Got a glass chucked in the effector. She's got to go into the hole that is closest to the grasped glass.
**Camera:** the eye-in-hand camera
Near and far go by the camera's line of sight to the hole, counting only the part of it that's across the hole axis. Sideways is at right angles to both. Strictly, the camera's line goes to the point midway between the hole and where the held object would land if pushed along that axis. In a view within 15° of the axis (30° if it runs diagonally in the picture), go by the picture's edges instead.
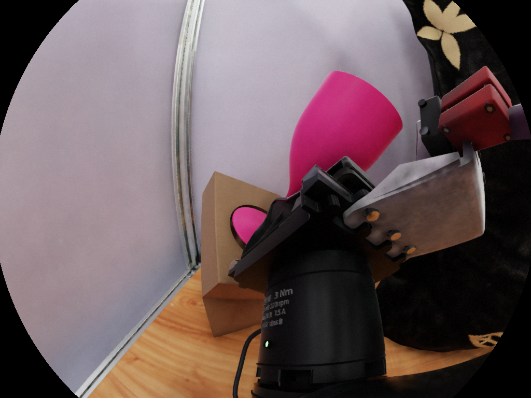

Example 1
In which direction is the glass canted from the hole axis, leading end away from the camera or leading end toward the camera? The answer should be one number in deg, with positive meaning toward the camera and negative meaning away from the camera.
8.6
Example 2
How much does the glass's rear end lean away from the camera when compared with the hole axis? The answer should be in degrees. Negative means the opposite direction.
8.6
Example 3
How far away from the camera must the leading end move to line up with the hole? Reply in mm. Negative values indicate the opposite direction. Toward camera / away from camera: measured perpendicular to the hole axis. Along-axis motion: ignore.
7
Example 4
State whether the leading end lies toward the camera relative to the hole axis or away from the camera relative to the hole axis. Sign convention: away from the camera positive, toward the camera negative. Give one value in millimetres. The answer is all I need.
-7
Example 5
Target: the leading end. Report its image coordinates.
(263, 232)
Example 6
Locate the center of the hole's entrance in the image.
(262, 232)
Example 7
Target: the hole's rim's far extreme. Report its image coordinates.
(276, 218)
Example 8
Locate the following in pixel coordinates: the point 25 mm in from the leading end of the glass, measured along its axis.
(276, 216)
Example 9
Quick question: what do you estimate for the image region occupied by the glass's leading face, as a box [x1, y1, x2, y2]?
[231, 208, 291, 261]
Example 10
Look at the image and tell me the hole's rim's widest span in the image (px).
71
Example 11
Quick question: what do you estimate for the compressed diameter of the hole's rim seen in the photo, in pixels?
46
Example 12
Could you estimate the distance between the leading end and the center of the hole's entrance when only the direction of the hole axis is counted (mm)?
6
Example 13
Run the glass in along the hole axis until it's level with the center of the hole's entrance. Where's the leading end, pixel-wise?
(260, 235)
